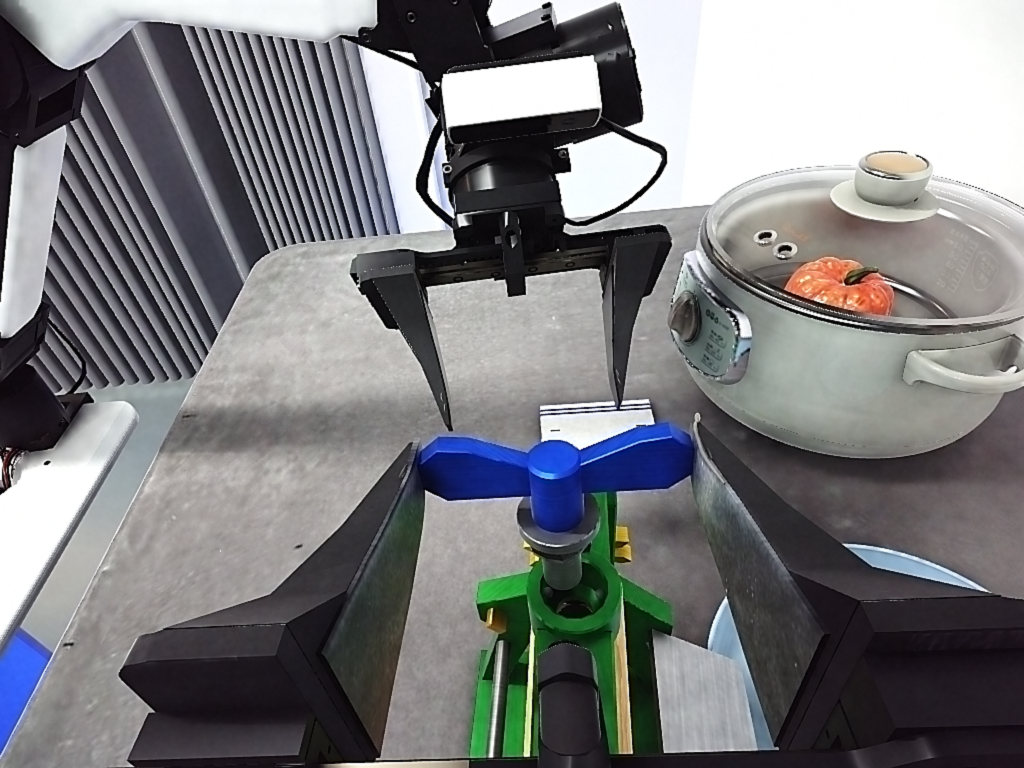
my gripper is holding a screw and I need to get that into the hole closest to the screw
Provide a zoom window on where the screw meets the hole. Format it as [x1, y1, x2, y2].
[460, 490, 660, 690]
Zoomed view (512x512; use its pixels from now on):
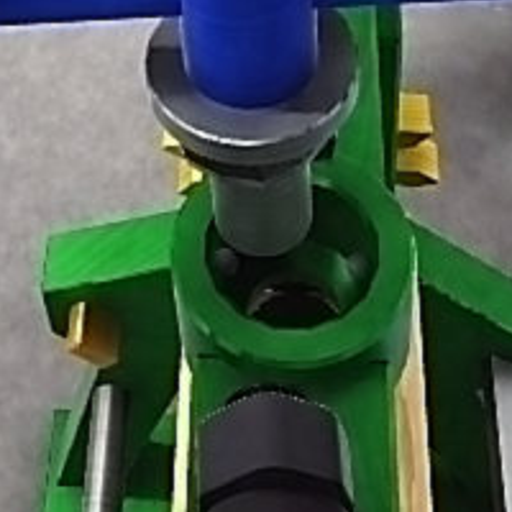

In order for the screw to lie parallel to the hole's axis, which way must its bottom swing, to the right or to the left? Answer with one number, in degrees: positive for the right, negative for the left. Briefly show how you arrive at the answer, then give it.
Bottom at [263, 221]
30 mm back along its center line: [251, 58]
If it were straight, that would be at [256, 77]
The difference has a component of 4.7 px to the left
At about 8.99 px/mm, that's 4.7 / 8.99 = 0.5 mm
Its top leans asin(0.5 / 30) = 1° that way, so its bottom points to the right
So: -1

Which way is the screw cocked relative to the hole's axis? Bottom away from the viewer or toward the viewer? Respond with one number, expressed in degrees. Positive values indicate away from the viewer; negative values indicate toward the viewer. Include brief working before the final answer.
If it were straight, the screw would be seen about 30° from end-on
It's seen about 36° from end-on
Its top leans 36 - 30 = 6° away from the viewer, so its bottom points toward the viewer
So: -6

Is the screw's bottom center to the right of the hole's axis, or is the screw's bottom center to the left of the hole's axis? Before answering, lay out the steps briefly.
Bottom at [263, 221], hole at [290, 247]
Gap along the axis ≈ 1.3 mm
Pushed straight in, it lands at [263, 227]
Its miss has a component of 26.1 px to the left
Scale that way ≈ 8.12 px/mm
Offset = 26.1 / 8.12 = 3.2 mm
So: Left

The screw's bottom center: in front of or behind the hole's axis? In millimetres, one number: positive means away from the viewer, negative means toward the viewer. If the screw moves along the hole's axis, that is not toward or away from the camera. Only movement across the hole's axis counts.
2.8

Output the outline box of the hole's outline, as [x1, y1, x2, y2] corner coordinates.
[210, 176, 373, 325]

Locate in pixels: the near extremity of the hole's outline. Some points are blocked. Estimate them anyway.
[294, 326]

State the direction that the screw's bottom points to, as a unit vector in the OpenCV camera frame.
[0.10, 0.80, 0.59]

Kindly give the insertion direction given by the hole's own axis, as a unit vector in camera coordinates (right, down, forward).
[0.08, 0.74, 0.66]

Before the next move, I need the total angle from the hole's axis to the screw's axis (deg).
5°
